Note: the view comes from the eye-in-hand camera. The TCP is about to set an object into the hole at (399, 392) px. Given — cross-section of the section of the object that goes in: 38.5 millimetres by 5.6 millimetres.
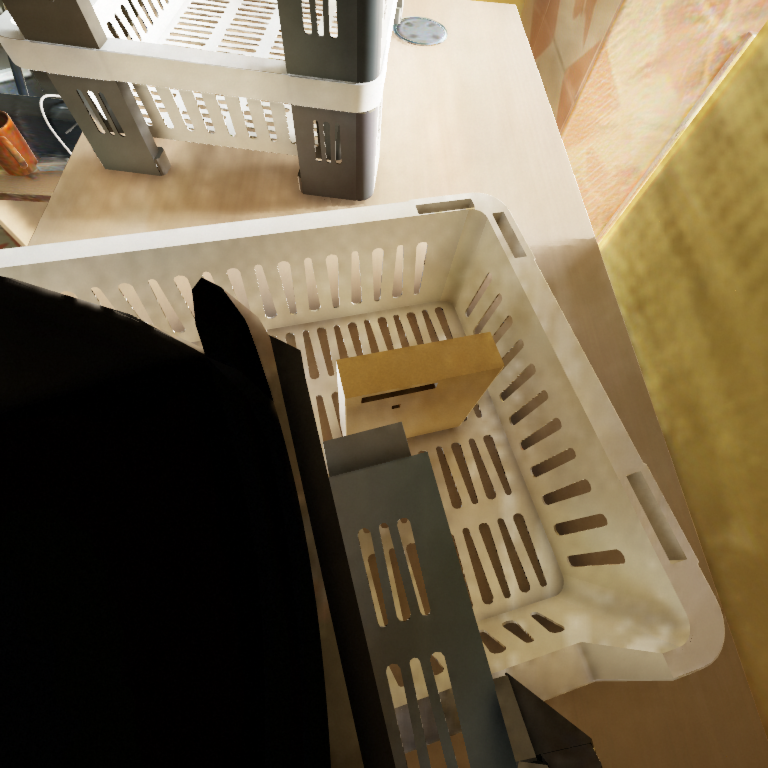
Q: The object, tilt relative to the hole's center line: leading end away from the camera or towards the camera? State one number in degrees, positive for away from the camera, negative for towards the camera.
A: -3
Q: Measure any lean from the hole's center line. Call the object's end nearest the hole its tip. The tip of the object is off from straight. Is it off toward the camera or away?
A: toward
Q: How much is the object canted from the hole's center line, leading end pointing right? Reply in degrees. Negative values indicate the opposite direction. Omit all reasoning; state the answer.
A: +1
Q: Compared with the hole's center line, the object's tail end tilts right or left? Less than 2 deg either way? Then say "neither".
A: neither
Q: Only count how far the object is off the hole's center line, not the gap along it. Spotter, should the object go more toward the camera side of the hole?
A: No
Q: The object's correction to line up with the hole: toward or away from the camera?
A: Away
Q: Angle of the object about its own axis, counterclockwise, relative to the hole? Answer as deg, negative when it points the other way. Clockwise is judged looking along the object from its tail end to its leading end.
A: +9
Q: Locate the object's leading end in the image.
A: (363, 432)
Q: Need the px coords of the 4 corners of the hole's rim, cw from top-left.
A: (361, 398), (438, 382), (435, 388), (361, 403)
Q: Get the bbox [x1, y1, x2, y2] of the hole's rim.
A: [361, 382, 438, 403]
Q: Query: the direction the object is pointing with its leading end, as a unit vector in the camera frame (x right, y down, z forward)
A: [-0.24, -0.91, 0.35]
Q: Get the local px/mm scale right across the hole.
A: 2.0
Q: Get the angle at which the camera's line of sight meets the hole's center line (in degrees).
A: 68
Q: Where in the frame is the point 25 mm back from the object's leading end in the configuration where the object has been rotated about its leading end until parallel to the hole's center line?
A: (375, 484)
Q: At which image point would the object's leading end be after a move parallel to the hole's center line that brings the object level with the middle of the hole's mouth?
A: (355, 401)
